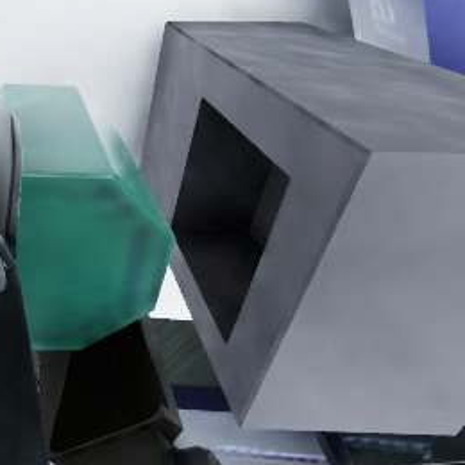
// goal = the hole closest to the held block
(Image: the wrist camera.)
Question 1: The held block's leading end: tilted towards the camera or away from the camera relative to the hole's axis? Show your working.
If it were straight, the held block would be seen about 76° from end-on
It's seen about 72° from end-on
Its rear end leans 76 - 72 = 4° towards the camera, so its leading end points away from the camera
So: Away
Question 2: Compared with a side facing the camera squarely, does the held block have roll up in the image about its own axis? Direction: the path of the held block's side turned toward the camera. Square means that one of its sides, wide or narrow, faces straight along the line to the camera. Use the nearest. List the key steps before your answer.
Across its leading end, its midline runs from x=126, y=245 to x=143, y=168
Square to the camera, that would run from x=133, y=254 to x=135, y=163
So it's rolled about 33° down in the image
So: No
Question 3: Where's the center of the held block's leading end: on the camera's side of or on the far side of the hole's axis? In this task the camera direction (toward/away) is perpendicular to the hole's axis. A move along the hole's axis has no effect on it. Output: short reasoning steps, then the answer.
Leading end at x=134, y=209, hole at x=213, y=211
Gap along the axis ≈ 21.4 mm
Pushed straight in, it lands at x=243, y=211
Its miss has a component of 29.9 px towards the camera
Scale that way ≈ 2.19 px/mm
Offset = 29.9 / 2.19 = 13.7 mm
So: Camera's side
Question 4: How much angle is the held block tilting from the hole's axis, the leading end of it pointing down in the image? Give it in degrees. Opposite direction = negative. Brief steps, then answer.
Leading end at x=134, y=209
20 mm back along its center line: x=34, y=206
If it were straight, that would be at x=34, y=207
The difference has a component of 0.2 px up in the image
At about 5.02 px/mm, that's 0.2 / 5.02 = 0.0 mm
Its rear end leans asin(0.0 / 20) = 0° that way
So: 0
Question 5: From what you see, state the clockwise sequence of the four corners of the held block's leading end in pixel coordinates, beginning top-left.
x=120, y=126, x=179, y=232, x=154, y=317, x=107, y=195
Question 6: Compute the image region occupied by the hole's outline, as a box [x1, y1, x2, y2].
[169, 95, 291, 346]
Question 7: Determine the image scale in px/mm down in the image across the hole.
4.4
